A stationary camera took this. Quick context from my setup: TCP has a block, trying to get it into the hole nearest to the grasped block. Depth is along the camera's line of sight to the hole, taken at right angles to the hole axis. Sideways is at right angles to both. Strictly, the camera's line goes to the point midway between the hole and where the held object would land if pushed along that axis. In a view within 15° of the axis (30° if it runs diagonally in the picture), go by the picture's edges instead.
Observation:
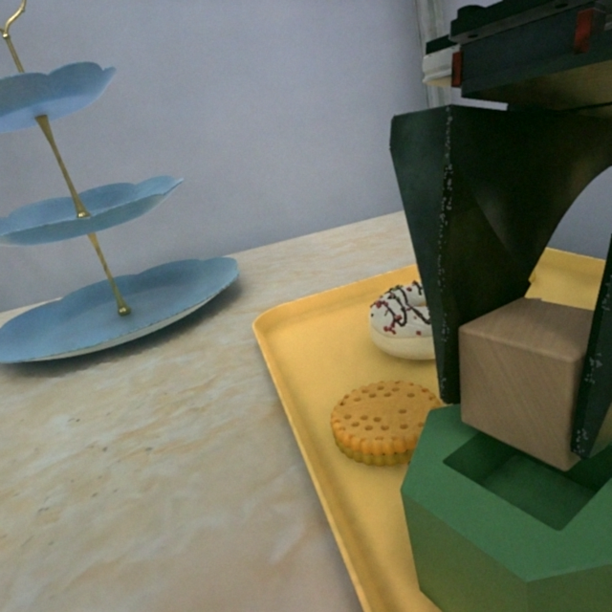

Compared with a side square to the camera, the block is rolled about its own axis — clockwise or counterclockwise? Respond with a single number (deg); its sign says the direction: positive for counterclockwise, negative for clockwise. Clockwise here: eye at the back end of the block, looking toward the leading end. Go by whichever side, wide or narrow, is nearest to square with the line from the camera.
-29
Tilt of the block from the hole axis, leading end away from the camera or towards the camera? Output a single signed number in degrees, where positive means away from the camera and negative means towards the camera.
-3
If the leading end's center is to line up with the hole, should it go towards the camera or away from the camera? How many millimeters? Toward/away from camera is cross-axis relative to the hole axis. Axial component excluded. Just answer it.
12 mm towards
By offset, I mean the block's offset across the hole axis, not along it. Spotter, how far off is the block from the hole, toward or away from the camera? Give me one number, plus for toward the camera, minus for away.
-12 mm
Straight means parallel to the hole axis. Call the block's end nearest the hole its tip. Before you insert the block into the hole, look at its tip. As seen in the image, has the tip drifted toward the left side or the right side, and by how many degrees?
The left side, 4 degrees
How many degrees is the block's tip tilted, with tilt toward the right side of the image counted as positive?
-4°
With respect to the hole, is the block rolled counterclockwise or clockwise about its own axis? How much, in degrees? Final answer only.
1° counterclockwise
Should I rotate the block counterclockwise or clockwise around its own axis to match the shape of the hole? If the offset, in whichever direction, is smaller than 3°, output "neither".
neither
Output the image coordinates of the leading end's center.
(540, 421)
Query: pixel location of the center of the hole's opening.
(531, 458)
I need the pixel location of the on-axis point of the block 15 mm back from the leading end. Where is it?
(541, 373)
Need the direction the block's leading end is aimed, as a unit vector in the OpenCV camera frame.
[0.14, 0.94, 0.32]
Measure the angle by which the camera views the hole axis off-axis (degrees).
49
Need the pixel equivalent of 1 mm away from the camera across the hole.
2.7
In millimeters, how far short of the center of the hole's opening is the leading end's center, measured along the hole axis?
3 mm
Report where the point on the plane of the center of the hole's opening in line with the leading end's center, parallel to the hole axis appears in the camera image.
(540, 430)
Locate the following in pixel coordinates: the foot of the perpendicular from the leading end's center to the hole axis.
(531, 449)
